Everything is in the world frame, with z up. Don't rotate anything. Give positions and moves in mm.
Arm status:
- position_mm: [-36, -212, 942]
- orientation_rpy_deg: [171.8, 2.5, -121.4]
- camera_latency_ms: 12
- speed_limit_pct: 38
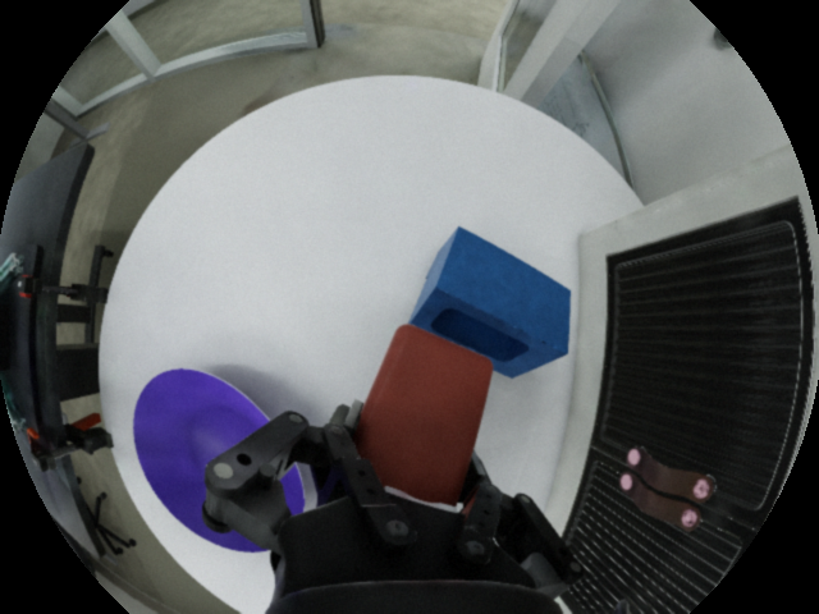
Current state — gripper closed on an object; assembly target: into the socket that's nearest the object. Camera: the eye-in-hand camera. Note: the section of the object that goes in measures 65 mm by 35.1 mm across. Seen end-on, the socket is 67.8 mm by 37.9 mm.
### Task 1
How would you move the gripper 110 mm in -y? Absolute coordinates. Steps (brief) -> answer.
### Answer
Now at [-36, -212, 942]
Move by [0, -110, 0]
x: -36 + 0 = -36
y: -212 - 110 = -322
z: 942 + 0 = 942
Answer: [-36, -322, 942]
